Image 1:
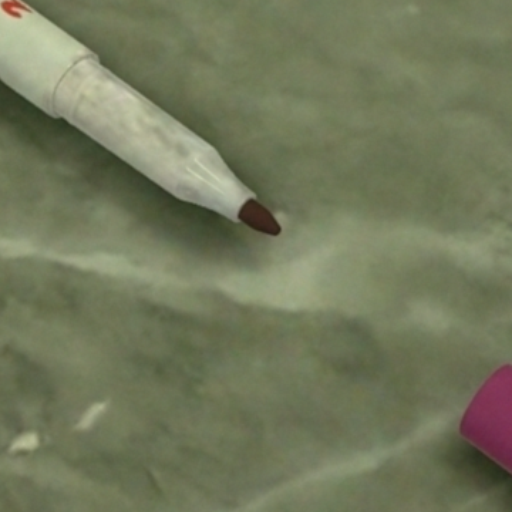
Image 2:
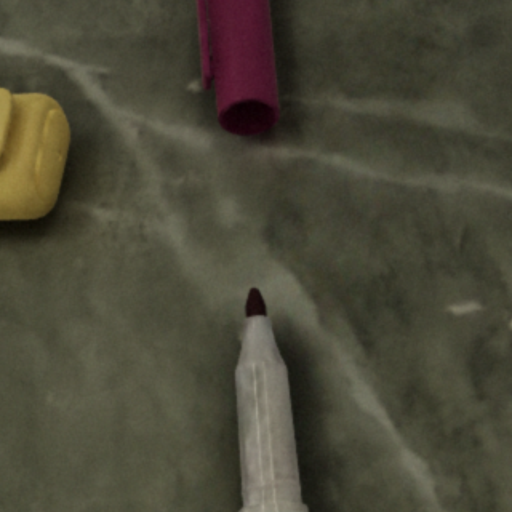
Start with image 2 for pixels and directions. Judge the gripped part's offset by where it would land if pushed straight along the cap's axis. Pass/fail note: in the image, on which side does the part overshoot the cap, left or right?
Left
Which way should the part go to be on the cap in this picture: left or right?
right
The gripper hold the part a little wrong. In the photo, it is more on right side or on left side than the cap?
Left side
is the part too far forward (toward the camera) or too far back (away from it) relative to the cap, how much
too far forward, 2 mm
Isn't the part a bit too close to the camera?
Yes
